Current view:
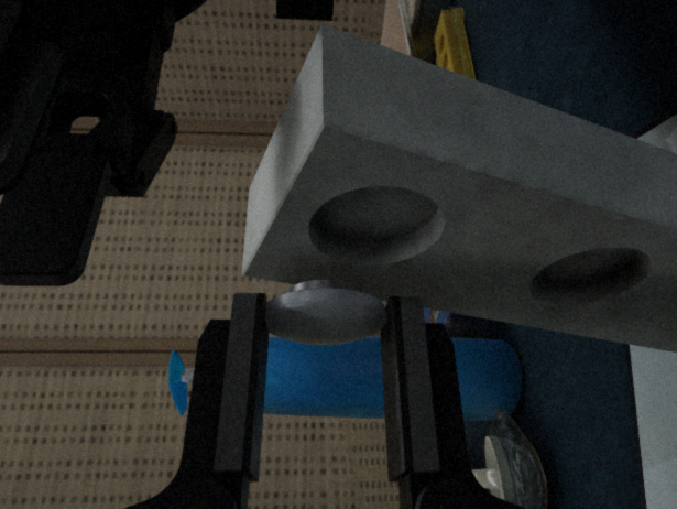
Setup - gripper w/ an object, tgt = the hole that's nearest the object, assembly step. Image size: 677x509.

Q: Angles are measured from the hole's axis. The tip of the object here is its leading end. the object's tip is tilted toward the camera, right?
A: yes

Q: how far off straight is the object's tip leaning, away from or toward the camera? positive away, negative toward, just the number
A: -6°

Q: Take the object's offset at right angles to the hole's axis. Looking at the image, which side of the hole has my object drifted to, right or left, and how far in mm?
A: Left, 12.9 mm

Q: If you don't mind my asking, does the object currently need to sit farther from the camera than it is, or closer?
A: closer

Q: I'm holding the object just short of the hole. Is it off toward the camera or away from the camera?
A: It's off away from the camera.

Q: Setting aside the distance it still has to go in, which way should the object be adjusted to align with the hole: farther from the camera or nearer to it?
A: Nearer
